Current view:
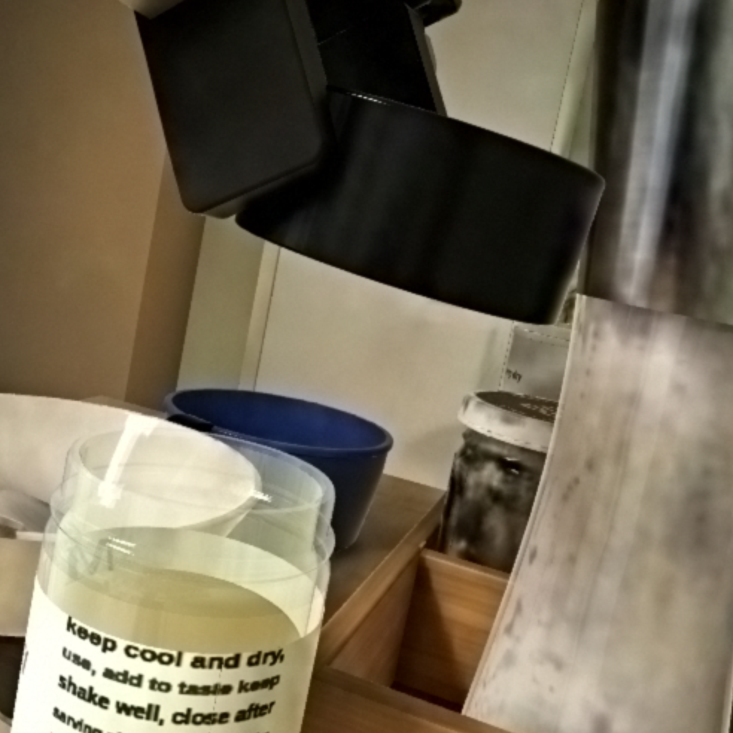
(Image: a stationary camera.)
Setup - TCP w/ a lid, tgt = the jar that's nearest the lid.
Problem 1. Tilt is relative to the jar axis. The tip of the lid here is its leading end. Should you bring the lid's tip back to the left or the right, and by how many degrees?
The right, 7°
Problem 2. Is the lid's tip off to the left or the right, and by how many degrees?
The left, 7°
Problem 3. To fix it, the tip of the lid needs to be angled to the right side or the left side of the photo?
It needs to be angled to the right side.
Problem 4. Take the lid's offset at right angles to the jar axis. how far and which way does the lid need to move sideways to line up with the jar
23.2 mm left
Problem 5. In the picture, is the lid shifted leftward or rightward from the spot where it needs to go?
It's shifted rightward.
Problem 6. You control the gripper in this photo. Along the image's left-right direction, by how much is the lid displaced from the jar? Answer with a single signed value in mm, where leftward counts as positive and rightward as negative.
-23.2 mm
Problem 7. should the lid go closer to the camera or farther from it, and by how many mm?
farther from the camera, 9.3 mm
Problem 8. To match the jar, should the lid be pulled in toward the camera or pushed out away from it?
Pushed out
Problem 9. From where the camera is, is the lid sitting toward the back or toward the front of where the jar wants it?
front
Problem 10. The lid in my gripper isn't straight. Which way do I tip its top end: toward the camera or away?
Away from the camera.
